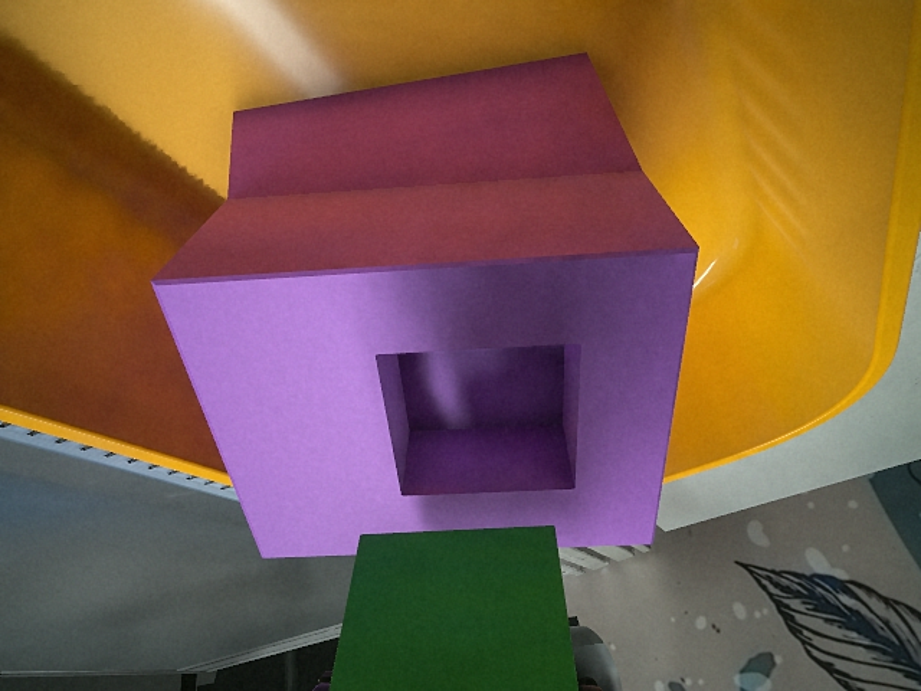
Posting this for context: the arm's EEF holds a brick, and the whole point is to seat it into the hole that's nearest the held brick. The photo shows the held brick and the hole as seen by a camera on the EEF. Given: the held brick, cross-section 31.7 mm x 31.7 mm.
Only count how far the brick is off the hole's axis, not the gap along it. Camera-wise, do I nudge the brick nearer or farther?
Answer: nearer
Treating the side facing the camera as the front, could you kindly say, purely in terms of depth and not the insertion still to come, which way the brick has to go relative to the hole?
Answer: Toward the front
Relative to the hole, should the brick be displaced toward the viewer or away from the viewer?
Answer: Toward the viewer
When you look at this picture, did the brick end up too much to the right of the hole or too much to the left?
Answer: left
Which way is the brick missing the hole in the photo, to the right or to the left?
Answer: It's missing it to the left.
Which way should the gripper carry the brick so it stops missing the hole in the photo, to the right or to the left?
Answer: It should carry it to the right.
